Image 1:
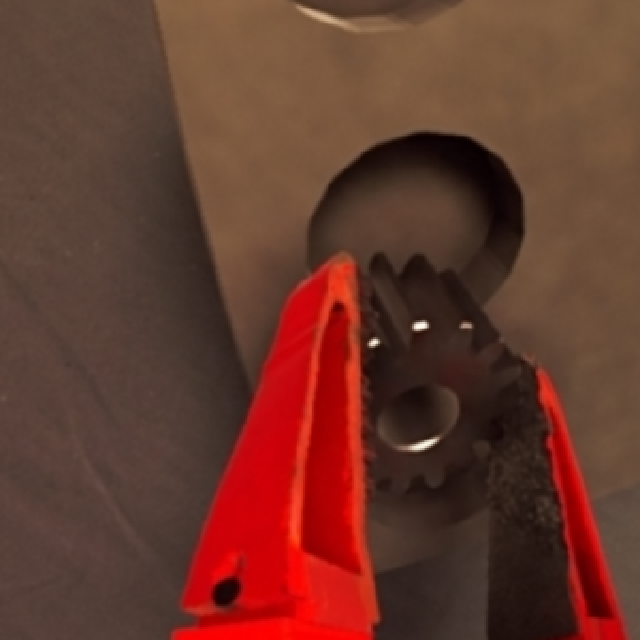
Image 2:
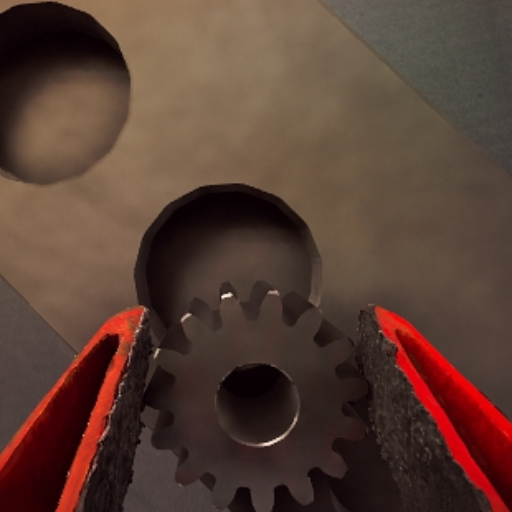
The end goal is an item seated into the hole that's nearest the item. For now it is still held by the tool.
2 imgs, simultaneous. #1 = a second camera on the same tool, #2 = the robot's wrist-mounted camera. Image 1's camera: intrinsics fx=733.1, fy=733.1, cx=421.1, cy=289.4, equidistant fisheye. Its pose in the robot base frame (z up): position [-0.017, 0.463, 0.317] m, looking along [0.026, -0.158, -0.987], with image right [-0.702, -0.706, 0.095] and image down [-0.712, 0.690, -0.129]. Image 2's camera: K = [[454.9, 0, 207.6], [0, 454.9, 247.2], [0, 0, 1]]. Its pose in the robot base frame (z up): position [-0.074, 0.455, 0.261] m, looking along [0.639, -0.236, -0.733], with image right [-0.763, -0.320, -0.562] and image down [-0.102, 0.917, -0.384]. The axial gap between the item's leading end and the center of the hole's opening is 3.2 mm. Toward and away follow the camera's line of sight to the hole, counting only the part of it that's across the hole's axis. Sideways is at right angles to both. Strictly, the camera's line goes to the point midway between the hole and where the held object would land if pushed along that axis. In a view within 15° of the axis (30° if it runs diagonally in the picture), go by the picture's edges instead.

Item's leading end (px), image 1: (380, 339)
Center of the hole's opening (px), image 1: (420, 242)
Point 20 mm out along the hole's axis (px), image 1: (454, 291)
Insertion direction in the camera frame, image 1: [-0.32, -0.49, 0.81]
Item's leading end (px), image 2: (248, 366)
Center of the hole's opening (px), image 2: (227, 277)
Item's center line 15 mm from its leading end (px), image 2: (252, 386)
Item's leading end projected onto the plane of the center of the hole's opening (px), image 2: (247, 363)
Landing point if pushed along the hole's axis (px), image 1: (375, 331)

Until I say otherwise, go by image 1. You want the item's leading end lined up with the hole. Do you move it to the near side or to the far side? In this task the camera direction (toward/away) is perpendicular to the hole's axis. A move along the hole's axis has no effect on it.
Near side

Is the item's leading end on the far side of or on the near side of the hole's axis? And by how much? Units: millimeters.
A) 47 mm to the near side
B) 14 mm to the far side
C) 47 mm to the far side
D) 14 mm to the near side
B

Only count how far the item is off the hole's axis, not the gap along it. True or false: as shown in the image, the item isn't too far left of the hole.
False

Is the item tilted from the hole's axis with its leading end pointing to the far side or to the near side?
Near side

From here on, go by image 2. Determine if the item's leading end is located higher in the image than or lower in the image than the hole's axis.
Lower

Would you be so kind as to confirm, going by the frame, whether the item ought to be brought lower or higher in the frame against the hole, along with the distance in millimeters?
Higher, 21 mm
